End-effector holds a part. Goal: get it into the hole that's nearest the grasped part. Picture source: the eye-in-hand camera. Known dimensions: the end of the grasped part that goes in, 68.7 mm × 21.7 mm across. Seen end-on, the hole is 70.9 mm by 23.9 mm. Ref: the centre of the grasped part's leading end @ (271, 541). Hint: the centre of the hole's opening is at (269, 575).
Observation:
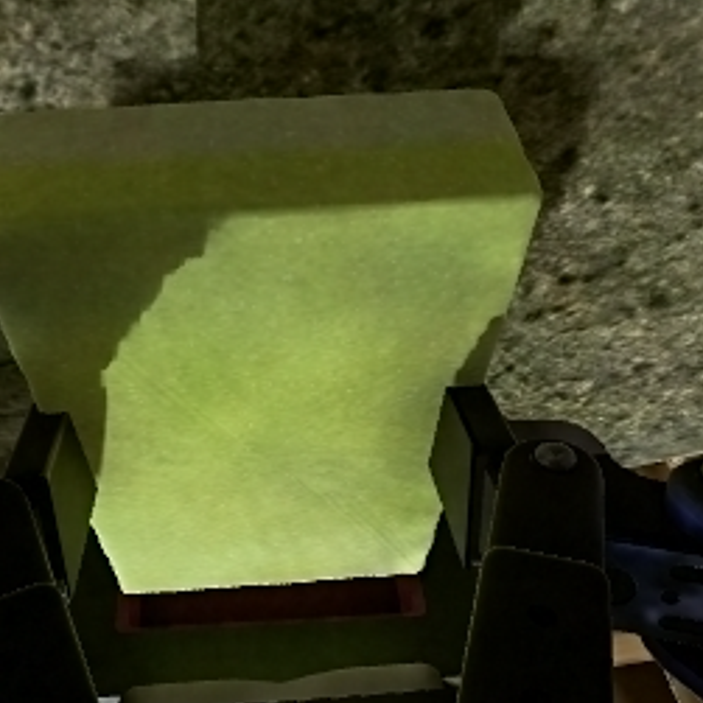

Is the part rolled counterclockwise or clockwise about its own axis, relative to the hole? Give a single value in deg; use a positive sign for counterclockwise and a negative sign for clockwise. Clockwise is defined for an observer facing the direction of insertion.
+1

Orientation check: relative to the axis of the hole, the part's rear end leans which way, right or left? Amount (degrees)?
1° left

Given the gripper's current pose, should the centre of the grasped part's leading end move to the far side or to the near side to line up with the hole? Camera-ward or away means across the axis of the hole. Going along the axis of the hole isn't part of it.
Far side

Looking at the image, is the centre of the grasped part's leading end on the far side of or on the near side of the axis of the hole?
Near side

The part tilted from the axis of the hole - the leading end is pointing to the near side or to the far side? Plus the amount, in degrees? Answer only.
8° to the far side

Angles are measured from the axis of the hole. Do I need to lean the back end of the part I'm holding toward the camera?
No.

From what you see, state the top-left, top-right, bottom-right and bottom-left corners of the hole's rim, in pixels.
(135, 540), (398, 527), (414, 612), (126, 628)

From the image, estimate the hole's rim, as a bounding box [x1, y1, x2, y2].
[126, 527, 414, 628]

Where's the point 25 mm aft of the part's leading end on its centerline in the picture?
(268, 491)

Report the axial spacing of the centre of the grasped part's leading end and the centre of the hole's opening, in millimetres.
22

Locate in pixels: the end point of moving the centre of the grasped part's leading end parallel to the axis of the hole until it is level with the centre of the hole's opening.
(272, 589)

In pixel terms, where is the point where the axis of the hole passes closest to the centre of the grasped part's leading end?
(268, 527)
